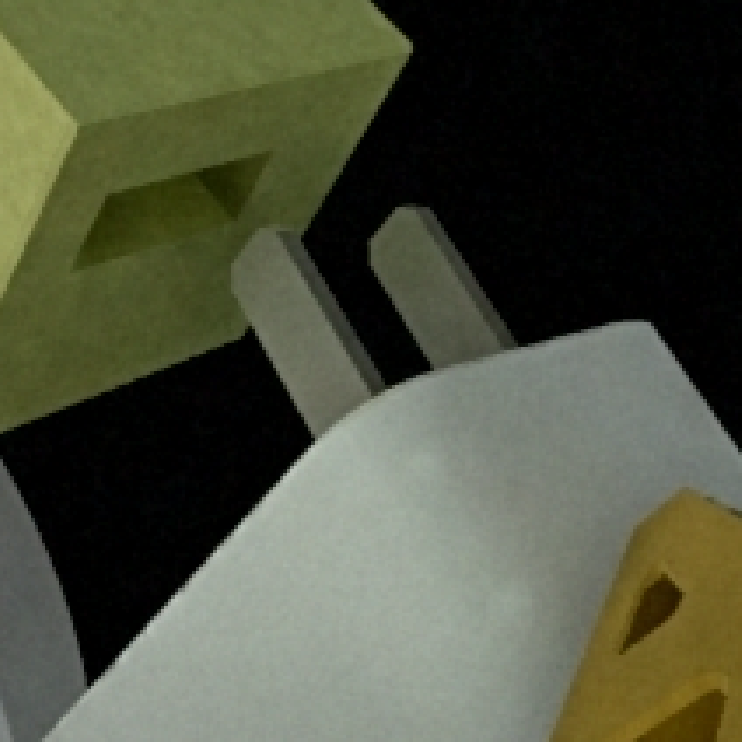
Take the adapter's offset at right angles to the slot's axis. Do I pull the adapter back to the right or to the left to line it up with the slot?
left
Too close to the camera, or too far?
Too far.
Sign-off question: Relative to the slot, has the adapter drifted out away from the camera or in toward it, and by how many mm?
Out away from the camera, 3.9 mm
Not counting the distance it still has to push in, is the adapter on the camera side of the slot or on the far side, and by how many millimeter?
On the far side, 3.9 mm.
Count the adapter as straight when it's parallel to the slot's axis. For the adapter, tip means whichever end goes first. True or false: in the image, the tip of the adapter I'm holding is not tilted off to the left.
True
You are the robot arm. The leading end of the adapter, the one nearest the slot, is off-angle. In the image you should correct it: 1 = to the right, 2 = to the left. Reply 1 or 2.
2
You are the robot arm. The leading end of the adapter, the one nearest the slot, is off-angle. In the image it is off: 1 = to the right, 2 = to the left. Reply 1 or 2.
1
